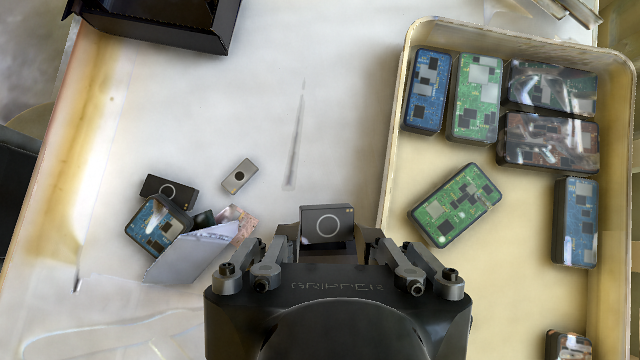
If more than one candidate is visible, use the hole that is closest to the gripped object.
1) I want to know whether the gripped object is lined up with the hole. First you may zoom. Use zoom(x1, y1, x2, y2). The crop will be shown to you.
zoom(280, 170, 400, 290)
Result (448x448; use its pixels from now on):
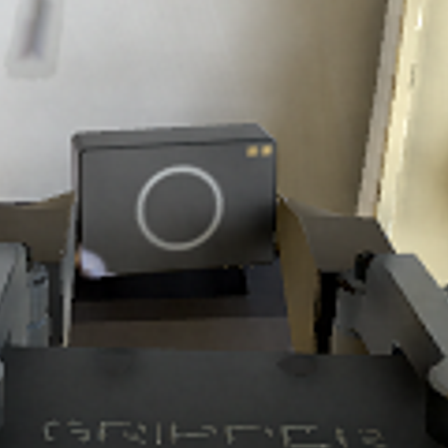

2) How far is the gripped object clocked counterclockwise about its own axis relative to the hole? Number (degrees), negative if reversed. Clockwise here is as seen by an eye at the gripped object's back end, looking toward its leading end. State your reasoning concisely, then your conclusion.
Across its leading end, its midline runs from (75, 268) to (267, 254)
Matched to the hole, that would run from (74, 261) to (271, 260)
So it's rolled about 10° counterclockwise
Final answer: 10

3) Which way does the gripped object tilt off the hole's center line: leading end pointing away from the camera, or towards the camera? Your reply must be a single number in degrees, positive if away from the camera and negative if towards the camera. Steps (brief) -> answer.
If it were straight, the gripped object would be seen about 64° from end-on
It's seen about 69° from end-on
Its back end leans 69 - 64 = 5° away from the camera, so its leading end points towards the camera
Final answer: -5

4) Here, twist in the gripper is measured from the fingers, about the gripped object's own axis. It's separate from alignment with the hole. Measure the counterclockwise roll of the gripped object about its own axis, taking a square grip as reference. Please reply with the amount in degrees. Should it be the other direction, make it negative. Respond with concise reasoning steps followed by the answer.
Across its leading end, its midline runs from (75, 268) to (267, 254)
Square in the fingers, that would run from (74, 261) to (271, 260)
So it's rolled about 11° counterclockwise
Final answer: 11

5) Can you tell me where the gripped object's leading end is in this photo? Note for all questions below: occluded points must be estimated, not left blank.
(173, 261)

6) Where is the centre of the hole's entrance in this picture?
(147, 284)

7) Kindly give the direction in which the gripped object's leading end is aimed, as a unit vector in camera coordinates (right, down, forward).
[0.00, 0.98, 0.20]

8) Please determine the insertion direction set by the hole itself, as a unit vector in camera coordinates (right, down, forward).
[0.03, 0.96, 0.27]

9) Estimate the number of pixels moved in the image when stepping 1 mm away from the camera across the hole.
2.5

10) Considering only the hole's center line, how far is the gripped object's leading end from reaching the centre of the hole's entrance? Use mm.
4.8 mm

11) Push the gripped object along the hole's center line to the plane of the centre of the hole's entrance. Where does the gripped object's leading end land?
(173, 285)

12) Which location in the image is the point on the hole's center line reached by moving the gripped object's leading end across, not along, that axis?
(146, 260)

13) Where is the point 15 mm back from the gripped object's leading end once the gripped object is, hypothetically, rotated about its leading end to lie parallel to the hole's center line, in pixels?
(171, 185)

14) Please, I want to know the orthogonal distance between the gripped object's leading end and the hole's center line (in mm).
4.9

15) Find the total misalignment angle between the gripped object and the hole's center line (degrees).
5
